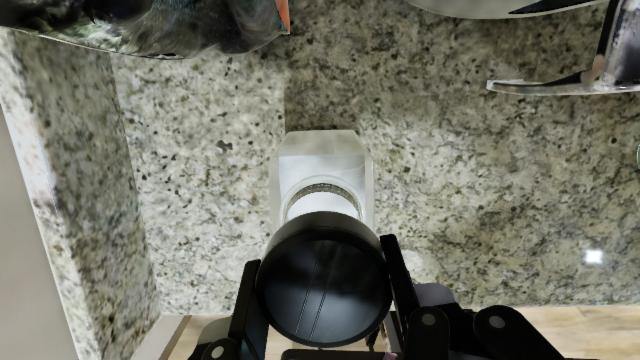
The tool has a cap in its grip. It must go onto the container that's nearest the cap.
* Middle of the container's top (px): (322, 228)
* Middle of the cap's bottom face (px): (324, 266)
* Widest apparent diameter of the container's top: 82 px
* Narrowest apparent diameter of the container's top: 75 px
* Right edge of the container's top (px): (363, 227)
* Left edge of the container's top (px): (281, 228)
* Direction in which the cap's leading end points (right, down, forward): [0.02, -0.29, 0.96]
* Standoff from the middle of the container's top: 47.2 mm
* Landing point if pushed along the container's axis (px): (323, 223)
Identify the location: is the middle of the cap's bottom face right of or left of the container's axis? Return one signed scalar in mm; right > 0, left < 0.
+0.7
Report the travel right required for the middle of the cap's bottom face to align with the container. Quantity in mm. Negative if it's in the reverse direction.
-0.7
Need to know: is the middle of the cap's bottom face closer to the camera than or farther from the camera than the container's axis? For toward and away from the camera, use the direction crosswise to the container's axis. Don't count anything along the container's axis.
Closer
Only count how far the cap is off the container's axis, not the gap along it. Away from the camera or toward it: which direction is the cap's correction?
Away from the camera.
